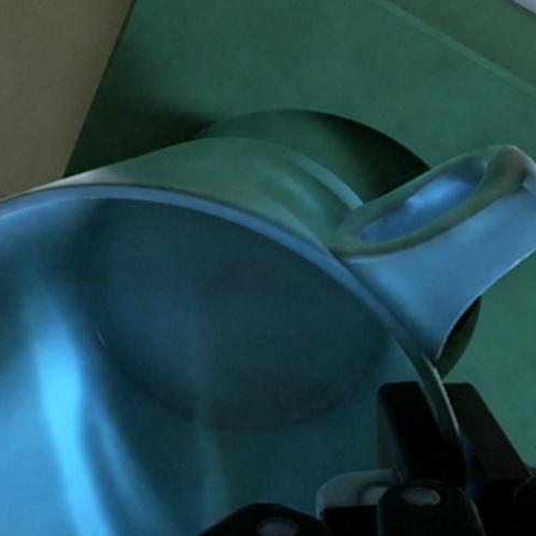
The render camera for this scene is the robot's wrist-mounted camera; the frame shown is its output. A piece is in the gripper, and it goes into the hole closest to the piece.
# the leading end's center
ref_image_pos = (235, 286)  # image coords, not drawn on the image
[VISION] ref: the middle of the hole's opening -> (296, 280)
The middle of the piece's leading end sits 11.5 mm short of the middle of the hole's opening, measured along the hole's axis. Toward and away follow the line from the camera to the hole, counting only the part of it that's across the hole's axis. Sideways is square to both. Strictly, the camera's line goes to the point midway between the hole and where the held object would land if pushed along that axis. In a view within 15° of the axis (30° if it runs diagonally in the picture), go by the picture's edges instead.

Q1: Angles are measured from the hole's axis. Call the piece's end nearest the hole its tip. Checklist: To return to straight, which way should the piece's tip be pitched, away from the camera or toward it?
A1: The tip should be pitched 4° toward the camera.
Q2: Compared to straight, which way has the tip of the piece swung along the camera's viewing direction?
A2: Away from the camera
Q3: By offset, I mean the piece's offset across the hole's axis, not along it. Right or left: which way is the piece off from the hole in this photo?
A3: It's off to the left.
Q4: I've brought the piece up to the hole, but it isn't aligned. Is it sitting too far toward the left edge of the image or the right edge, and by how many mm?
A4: The left edge, 10.8 mm
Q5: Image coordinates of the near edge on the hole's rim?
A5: (381, 131)
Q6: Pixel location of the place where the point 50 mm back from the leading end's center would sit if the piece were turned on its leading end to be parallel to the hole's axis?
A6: (151, 428)
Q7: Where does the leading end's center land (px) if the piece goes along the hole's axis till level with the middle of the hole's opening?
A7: (251, 260)
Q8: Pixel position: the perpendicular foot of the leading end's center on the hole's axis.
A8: (282, 307)
